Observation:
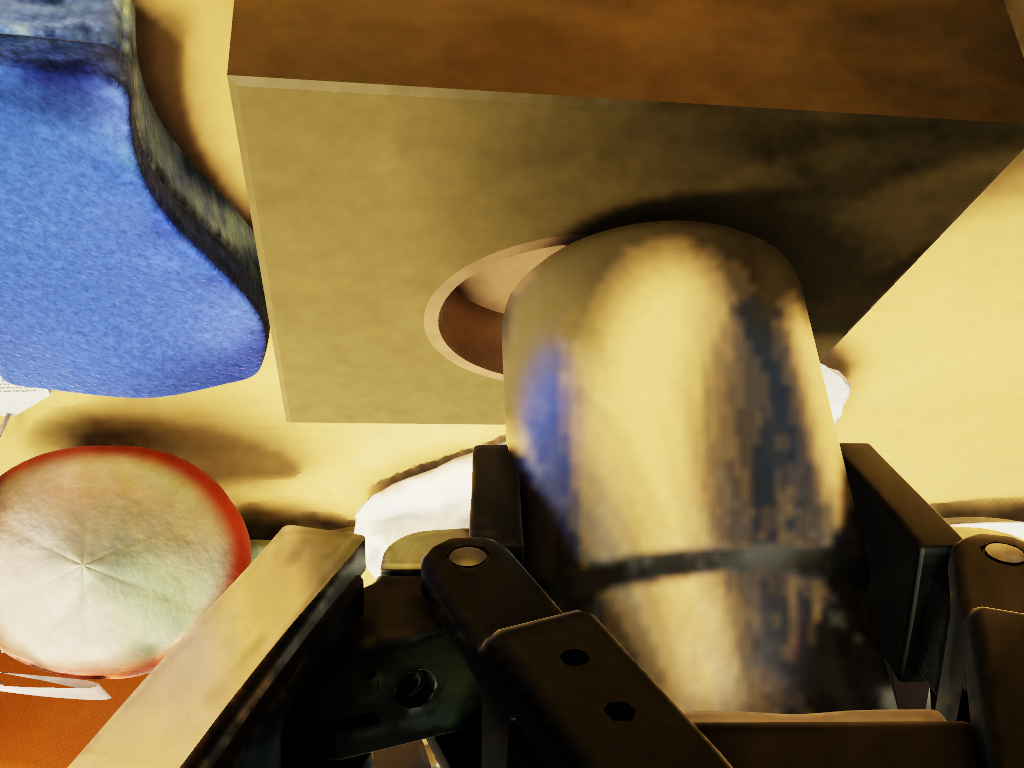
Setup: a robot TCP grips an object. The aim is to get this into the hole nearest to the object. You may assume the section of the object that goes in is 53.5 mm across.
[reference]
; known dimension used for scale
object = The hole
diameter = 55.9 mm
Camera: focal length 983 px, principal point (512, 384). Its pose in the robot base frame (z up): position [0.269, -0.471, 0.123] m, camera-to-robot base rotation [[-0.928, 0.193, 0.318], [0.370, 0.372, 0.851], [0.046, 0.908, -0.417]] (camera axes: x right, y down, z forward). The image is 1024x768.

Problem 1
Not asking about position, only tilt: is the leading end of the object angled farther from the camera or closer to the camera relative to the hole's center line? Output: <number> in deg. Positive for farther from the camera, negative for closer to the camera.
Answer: 1

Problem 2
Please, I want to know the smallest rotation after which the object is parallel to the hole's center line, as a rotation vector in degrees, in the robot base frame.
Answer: [-1, 1, 0]

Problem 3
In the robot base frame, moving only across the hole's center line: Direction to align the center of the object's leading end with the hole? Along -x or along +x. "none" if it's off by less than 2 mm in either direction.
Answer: +x

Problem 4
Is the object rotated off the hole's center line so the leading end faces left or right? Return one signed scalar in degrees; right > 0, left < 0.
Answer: -1

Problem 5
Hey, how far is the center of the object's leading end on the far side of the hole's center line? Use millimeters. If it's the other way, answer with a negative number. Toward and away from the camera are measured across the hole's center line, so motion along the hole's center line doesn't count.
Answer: -13.8

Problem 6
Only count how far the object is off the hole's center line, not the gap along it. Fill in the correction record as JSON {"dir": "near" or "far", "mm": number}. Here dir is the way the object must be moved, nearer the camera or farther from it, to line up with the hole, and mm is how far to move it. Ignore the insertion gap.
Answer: {"dir": "far", "mm": 13.8}

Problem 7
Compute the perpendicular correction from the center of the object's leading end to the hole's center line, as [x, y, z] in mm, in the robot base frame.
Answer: [15.7, 10.4, 0.0]
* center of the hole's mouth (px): (580, 320)
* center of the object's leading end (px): (646, 293)
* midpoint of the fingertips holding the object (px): (666, 488)
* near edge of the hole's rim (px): (567, 244)
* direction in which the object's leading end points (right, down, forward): [-0.06, -0.90, 0.44]
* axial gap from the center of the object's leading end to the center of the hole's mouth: 3.2 mm
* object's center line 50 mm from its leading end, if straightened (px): (678, 564)
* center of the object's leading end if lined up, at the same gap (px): (581, 335)
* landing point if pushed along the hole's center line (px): (644, 277)
